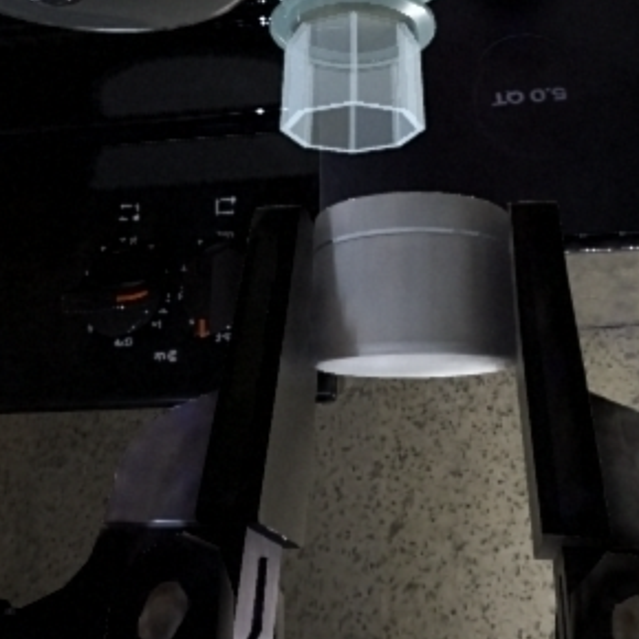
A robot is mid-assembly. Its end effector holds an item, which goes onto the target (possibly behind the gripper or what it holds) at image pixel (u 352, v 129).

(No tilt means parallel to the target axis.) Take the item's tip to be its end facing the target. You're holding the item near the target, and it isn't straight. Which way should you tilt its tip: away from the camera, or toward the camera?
toward

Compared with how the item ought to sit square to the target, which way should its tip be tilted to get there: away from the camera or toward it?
Toward it

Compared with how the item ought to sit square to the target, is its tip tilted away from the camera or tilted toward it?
Away from the camera

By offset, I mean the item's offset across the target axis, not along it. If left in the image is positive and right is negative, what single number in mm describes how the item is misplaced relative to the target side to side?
-9.7 mm

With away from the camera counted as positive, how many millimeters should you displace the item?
3.9 mm

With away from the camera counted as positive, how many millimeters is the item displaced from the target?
-3.9 mm

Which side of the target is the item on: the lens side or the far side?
the lens side
